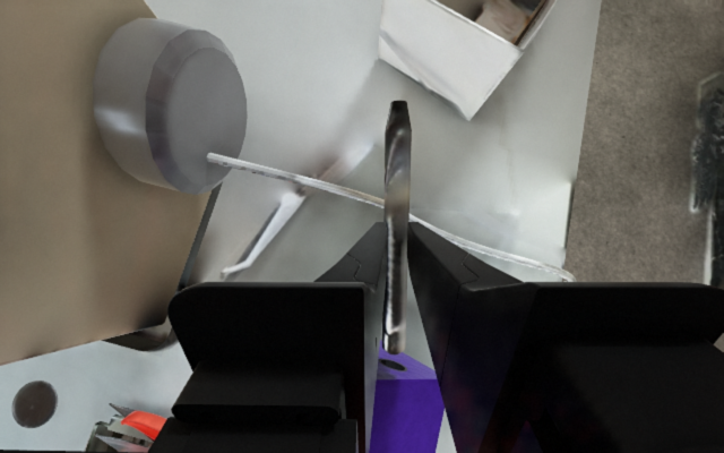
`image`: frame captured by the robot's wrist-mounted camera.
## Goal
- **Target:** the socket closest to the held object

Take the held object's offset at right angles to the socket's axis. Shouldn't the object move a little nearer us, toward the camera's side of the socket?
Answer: No

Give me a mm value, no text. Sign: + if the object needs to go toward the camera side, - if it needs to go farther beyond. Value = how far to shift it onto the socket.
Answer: -5.0

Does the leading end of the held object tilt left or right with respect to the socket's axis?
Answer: Right

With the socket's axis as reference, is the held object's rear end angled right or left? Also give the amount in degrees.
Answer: Left, 11°

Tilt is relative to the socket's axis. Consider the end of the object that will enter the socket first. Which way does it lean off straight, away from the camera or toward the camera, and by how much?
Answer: Away from the camera, 21°

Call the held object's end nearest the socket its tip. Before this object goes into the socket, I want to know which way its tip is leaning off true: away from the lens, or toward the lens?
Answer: Away from the lens
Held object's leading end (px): [393, 350]
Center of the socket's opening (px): [393, 364]
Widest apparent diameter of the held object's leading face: 21 px
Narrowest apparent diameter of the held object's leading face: 12 px
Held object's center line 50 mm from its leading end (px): [396, 236]
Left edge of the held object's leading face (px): [383, 349]
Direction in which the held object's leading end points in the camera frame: [0.00, 0.99, 0.16]
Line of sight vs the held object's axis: 57°
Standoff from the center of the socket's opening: 6.9 mm
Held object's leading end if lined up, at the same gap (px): [396, 349]
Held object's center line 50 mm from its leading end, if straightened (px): [420, 239]
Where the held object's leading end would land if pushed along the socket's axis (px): [389, 367]
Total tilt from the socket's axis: 24°
